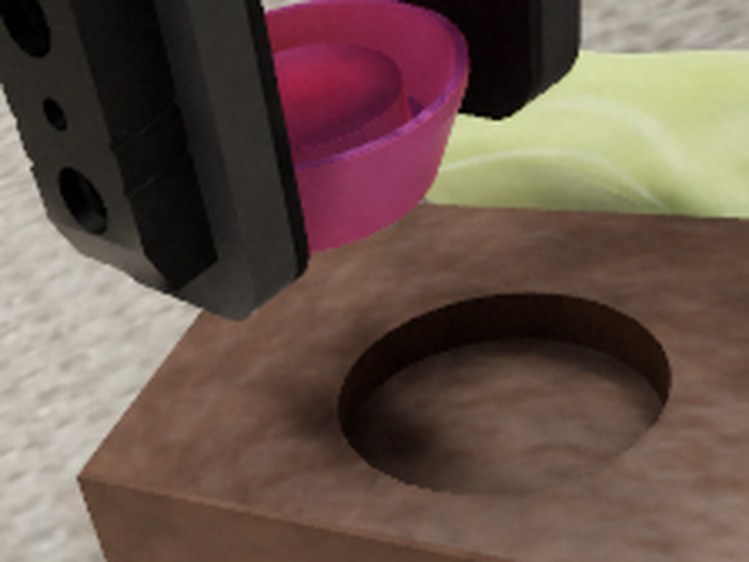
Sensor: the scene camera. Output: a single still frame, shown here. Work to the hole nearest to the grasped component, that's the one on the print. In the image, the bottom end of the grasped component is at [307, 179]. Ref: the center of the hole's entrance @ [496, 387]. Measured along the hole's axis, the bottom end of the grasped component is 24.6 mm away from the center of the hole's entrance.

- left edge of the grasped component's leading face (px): [179, 201]
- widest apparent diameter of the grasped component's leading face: 269 px
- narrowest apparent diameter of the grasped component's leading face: 145 px
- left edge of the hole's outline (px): [337, 410]
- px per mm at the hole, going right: 10.2
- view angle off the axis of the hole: 50°
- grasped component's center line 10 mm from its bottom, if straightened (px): [293, 84]
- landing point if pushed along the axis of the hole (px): [335, 371]
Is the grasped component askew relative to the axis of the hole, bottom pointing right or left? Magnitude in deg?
left, 3°
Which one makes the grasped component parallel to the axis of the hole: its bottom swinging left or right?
right
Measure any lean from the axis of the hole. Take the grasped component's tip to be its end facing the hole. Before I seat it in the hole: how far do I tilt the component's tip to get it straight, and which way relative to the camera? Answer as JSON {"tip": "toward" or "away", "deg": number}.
{"tip": "toward", "deg": 3}
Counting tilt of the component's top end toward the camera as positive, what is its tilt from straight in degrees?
3°
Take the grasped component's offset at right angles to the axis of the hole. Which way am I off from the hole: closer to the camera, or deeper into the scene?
Deeper into the scene.
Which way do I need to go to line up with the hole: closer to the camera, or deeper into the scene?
Closer to the camera.
